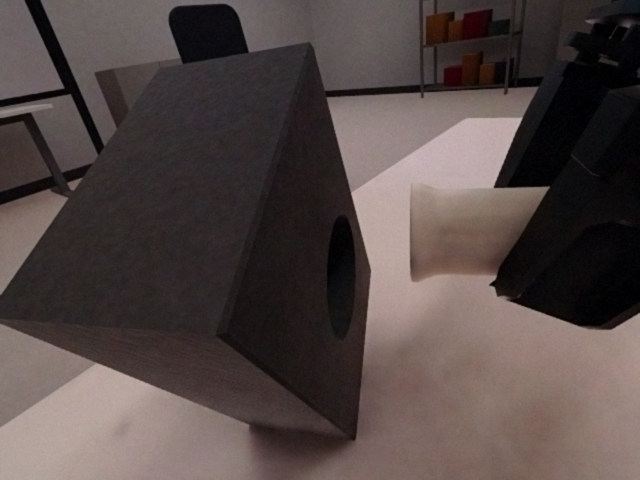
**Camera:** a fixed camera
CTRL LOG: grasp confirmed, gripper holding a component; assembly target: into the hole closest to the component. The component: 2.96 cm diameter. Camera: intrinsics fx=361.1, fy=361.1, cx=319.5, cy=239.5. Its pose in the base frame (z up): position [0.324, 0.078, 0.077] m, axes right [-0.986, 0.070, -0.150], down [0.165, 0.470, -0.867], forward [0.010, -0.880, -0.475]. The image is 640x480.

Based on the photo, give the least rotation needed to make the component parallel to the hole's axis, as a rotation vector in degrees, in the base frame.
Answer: [0, 1, 0]

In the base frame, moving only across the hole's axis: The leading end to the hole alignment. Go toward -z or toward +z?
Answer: -z

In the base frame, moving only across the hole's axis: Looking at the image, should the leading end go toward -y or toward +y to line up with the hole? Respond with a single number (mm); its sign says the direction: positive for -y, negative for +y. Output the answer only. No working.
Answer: -19.5

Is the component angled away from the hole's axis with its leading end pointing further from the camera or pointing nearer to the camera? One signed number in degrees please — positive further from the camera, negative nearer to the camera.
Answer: -1

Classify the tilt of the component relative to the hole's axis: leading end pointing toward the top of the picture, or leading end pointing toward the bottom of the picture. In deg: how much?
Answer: up, 1°

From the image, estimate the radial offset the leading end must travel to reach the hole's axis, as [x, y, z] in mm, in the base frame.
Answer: [6.5, 19.5, -1.9]

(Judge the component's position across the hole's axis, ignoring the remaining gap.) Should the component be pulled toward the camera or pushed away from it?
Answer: pulled

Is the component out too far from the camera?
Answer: Yes
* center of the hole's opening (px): x=343, y=276
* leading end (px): x=411, y=232
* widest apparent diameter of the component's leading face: 100 px
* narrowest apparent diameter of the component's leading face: 3 px
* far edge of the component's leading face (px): x=412, y=234
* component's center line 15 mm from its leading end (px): x=465, y=232
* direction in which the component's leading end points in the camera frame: [-0.96, -0.01, 0.27]

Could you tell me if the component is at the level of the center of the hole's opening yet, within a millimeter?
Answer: no
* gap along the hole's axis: 16.8 mm
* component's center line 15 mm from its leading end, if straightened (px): x=465, y=231
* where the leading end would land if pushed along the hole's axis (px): x=355, y=233
